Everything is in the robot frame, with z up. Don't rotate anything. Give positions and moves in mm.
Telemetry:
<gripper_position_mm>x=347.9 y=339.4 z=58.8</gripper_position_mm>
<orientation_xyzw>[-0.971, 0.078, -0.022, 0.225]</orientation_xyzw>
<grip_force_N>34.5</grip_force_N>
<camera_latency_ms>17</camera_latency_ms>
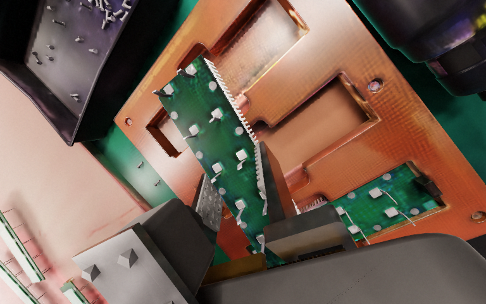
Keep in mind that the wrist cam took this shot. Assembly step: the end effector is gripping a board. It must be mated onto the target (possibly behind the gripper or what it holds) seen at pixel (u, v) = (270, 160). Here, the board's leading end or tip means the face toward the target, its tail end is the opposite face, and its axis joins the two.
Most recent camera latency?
17 ms
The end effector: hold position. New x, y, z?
x=347.9 y=339.4 z=58.8
